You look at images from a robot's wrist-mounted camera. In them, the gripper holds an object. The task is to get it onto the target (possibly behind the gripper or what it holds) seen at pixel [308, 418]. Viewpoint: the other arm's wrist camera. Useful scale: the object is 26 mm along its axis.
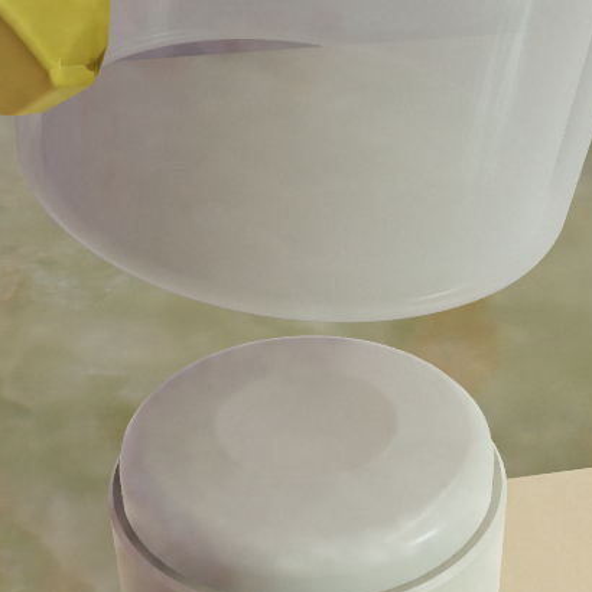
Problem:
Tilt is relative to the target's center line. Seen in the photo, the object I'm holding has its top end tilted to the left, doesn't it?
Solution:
No
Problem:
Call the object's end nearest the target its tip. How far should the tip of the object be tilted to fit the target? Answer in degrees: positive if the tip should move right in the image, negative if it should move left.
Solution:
+7°
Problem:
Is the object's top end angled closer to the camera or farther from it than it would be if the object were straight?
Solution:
It's angled closer to the camera.
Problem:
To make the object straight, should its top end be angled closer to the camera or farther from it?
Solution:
It should be angled farther from the camera.
